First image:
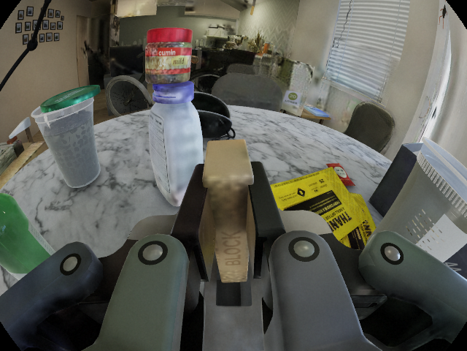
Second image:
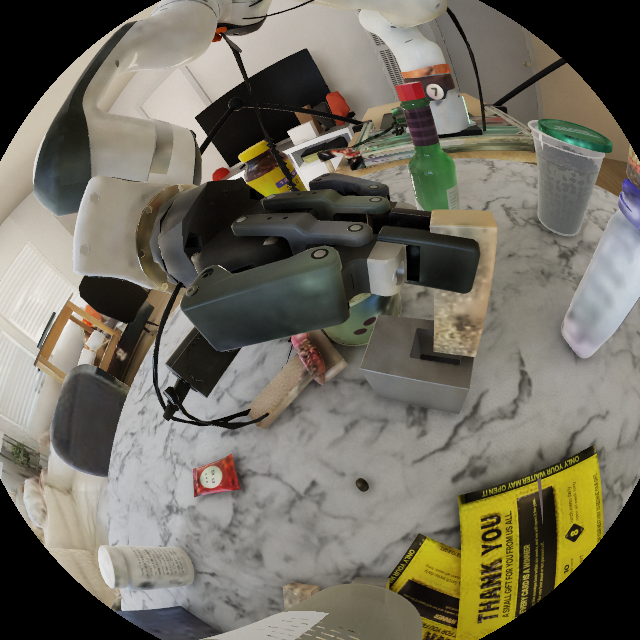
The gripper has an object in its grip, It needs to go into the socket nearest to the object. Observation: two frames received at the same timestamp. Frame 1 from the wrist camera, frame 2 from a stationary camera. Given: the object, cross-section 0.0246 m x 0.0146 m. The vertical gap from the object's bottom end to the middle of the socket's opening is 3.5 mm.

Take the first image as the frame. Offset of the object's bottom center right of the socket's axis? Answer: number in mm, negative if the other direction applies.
-3.8
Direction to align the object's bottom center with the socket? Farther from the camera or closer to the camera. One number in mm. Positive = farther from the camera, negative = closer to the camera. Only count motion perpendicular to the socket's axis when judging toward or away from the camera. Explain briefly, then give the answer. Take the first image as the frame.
The first image: bottom at (233, 264), socket at (233, 282)
The second image: bottom at (455, 344), socket at (437, 345)
Let g be the gap along the axis, d the offset away from the first image's camera, and s the offset to the right in the first image
s ≈ -3.8 mm
In the first image it looks 10.4 mm out along the axis: 0.37 g + 0.93 d + 0.04 s = 10.4
In the second image it looks 0.3 mm out along the axis: 0.47 g - 0.43 d - 0.77 s = 0.3
Solving: g = 3.5 mm, d = 9.9 mm
So: -9.9
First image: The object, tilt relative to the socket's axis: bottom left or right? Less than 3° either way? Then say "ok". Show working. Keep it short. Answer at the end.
Bottom at (233, 264)
50 mm back along its center line: (229, 209)
If it were straight, that would be at (248, 211)
The difference has a component of 18.6 px left
At about 2.43 px/mm, that's 18.6 / 2.43 = 7.7 mm
Its upper end leans asin(7.7 / 50) = 9° that way, so its bottom points right
So: Right
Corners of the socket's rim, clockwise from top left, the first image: (217, 259), (249, 261), (252, 306), (215, 305)
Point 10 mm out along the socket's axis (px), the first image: (236, 276)
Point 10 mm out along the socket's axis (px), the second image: (437, 337)
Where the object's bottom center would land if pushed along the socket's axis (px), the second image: (455, 347)
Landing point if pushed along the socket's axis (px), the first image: (232, 266)
